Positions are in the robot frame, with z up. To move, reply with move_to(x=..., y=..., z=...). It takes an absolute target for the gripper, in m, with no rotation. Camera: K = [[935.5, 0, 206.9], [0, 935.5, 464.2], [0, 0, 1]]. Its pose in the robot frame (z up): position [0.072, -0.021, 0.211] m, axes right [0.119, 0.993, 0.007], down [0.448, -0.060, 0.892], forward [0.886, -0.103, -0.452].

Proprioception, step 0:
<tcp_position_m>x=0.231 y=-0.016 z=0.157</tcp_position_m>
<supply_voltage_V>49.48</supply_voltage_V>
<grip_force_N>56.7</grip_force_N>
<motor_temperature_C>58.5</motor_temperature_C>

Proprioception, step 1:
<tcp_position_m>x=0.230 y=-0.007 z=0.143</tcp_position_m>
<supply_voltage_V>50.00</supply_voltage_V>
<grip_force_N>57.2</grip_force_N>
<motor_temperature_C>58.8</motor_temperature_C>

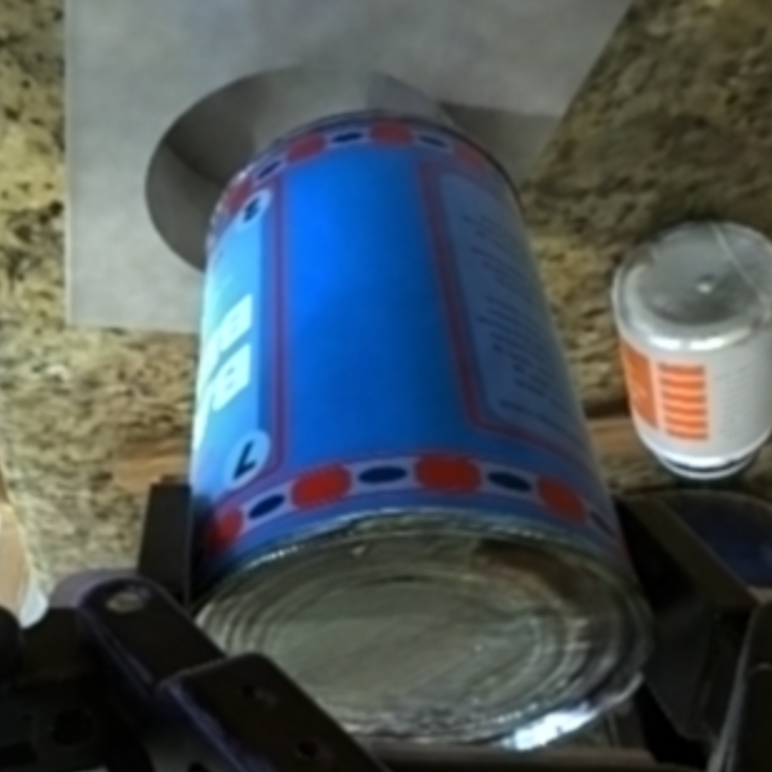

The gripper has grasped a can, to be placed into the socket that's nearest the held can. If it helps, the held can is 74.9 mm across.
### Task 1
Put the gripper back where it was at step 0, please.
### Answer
move_to(x=0.231, y=-0.016, z=0.157)
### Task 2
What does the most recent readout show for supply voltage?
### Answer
50.00 V
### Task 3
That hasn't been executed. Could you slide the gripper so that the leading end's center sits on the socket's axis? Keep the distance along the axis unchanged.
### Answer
move_to(x=0.224, y=-0.020, z=0.143)
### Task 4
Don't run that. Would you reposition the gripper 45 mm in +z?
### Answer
move_to(x=0.230, y=-0.007, z=0.188)
